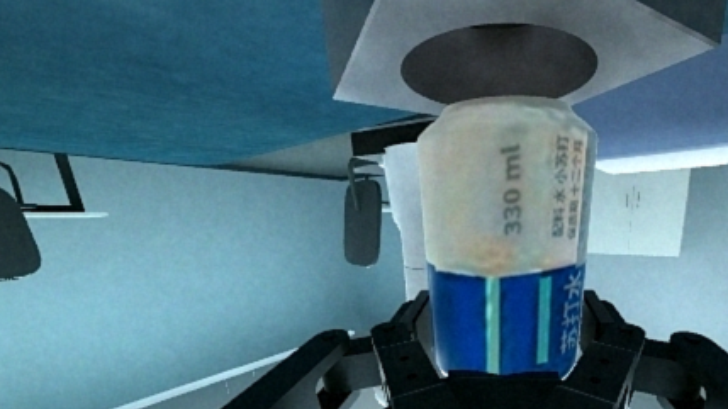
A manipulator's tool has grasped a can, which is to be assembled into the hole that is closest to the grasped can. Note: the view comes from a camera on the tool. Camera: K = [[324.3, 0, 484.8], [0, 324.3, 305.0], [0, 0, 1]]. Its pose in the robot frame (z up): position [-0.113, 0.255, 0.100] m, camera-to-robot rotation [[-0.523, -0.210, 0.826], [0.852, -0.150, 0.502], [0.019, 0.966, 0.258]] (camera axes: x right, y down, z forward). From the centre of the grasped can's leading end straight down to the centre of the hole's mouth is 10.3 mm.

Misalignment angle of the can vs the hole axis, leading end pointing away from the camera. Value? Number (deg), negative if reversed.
-6
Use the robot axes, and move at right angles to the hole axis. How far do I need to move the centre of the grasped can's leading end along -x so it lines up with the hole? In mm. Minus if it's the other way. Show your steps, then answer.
Move right ≈ -2.8 mm, along [-0.57, 0.82, 0.00]
Move farther from the camera ≈ -1.4 mm, along [0.82, 0.57, 0.00]
x: -2.8 × -0.57 + -1.4 × 0.82 = 0.4 mm
=> -0.4
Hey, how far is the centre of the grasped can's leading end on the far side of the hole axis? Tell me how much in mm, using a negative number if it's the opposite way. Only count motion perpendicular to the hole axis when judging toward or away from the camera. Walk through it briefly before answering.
Leading end at (505, 111), hole at (498, 78)
Gap along the axis ≈ 10.3 mm
Pushed straight in, it lands at (505, 79)
Its miss has a component of 1.6 px farther from the camera
Scale that way ≈ 1.17 px/mm
Offset = 1.6 / 1.17 = 1.4 mm
=> +1.4
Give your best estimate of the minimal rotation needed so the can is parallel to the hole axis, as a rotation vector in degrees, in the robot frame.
[3, -5, 0]
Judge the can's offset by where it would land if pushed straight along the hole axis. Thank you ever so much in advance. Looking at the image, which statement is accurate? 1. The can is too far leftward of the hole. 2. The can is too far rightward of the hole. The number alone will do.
2
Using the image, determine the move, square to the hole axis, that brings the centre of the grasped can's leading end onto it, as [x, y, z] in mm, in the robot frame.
[0.4, -3.0, 0.0]
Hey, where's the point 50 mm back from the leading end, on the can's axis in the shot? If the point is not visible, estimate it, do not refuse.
(505, 248)
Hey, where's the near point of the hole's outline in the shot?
(496, 23)
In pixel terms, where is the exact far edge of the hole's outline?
(499, 109)
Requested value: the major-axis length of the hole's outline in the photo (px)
198 px
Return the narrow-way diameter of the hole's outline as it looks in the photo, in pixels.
86 px
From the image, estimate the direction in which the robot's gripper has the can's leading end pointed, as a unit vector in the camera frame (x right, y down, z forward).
[-0.02, -0.94, -0.35]
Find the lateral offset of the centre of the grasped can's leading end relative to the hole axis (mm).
3.1 mm
